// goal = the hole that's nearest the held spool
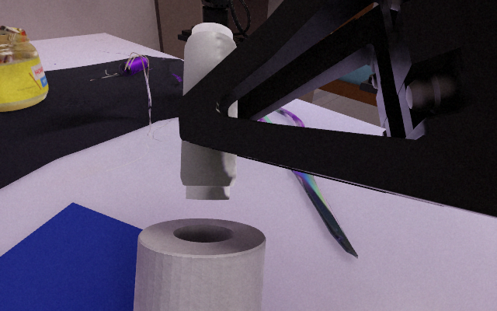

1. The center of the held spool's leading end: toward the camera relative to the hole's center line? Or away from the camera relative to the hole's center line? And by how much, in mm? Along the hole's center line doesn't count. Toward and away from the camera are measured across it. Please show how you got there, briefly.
Leading end at (207, 199), hole at (204, 232)
Gap along the axis ≈ 11.3 mm
Pushed straight in, it lands at (205, 233)
Its miss has a component of 0.4 px toward the camera
Scale that way ≈ 0.87 px/mm
Offset = 0.4 / 0.87 = 0.5 mm
Answer: 0.5 mm toward
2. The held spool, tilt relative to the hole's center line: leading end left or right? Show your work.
Leading end at (207, 199)
50 mm back along its center line: (211, 54)
If it were straight, that would be at (217, 48)
The difference has a component of 5.6 px left
At about 2.96 px/mm, that's 5.6 / 2.96 = 1.9 mm
Its rear end leans asin(1.9 / 50) = 2° that way, so its leading end points right
Answer: right
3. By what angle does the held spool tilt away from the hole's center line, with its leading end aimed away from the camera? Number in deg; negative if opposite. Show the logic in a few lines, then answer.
If it were straight, the held spool would be seen about 80° from end-on
It's seen about 87° from end-on
Its rear end leans 87 - 80 = 7° away from the camera, so its leading end points toward the camera
Answer: -7
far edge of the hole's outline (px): (205, 224)
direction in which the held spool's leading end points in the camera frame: [-0.01, 0.99, -0.10]
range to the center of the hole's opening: 9.6 cm
